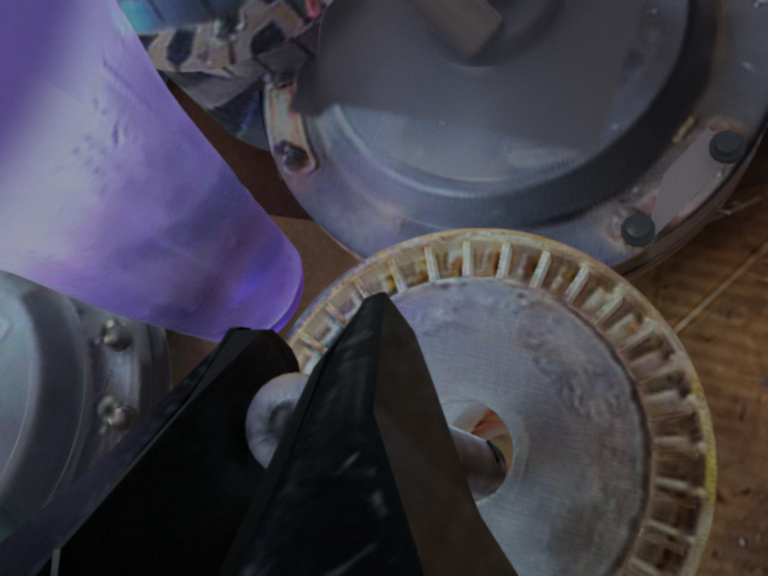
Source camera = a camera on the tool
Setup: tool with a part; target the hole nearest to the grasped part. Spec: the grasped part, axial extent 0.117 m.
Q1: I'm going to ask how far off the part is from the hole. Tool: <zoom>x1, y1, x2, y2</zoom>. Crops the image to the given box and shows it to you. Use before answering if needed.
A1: <zoom>310, 306, 580, 576</zoom>
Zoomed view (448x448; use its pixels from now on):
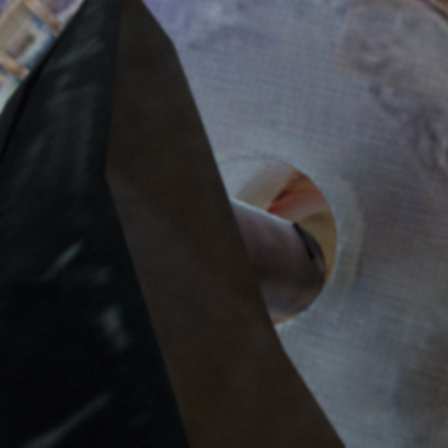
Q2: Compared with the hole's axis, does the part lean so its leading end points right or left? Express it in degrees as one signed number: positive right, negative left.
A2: 0
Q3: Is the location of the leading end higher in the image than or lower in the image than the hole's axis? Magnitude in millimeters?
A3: lower, 5.5 mm
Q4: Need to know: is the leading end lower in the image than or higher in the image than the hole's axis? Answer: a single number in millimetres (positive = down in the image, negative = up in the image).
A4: 5.5
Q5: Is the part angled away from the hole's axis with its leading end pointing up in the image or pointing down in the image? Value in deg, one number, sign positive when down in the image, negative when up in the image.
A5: -1
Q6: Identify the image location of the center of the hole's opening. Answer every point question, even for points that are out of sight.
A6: (252, 240)
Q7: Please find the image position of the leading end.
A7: (280, 268)
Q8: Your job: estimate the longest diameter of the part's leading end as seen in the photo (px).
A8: 96 px
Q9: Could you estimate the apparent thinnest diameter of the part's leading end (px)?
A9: 92 px
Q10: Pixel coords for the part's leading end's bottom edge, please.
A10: (281, 317)
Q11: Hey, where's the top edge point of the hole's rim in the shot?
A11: (250, 155)
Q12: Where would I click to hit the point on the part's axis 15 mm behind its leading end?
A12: (260, 264)
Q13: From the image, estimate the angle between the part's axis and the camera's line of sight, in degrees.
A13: 11 deg
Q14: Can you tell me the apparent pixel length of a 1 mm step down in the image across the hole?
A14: 6.3
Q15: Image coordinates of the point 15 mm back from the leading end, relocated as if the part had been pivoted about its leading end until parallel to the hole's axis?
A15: (259, 262)
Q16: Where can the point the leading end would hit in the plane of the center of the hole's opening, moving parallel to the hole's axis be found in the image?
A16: (297, 274)
